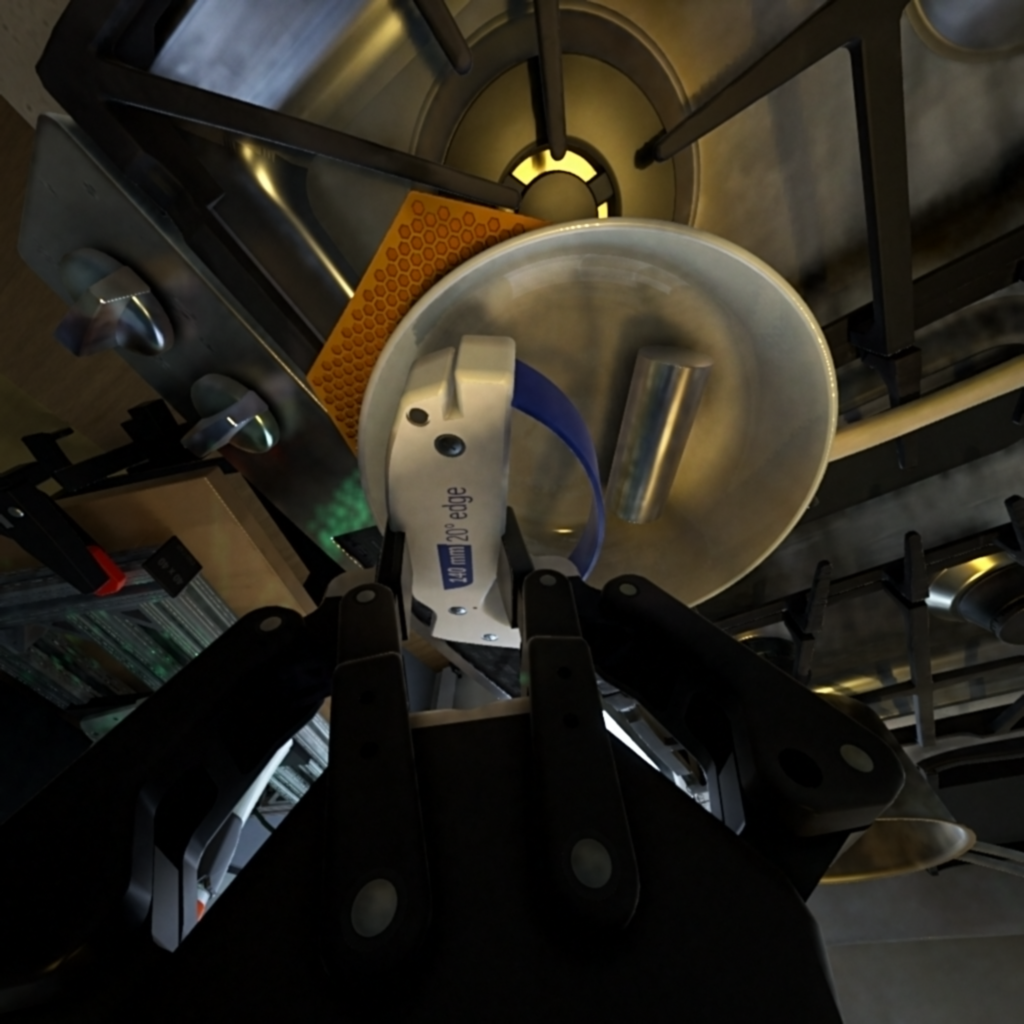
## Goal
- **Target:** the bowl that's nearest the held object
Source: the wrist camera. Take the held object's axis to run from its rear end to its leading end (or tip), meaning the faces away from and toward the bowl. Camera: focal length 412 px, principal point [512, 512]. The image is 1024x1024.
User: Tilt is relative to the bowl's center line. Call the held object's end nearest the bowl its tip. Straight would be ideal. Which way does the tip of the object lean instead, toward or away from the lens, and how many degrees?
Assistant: Toward the lens, 14°
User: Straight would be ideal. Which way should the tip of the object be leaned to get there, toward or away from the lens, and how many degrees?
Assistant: Away from the lens, 14°
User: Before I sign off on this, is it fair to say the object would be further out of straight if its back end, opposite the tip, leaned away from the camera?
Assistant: Yes
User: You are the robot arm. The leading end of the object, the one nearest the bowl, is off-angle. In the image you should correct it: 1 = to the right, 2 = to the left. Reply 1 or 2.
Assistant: 2
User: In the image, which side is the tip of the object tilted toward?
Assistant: Right
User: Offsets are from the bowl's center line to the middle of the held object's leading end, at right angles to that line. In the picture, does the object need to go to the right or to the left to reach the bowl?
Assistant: It needs to go to the right.
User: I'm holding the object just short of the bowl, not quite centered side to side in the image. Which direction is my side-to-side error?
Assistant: Leftward.
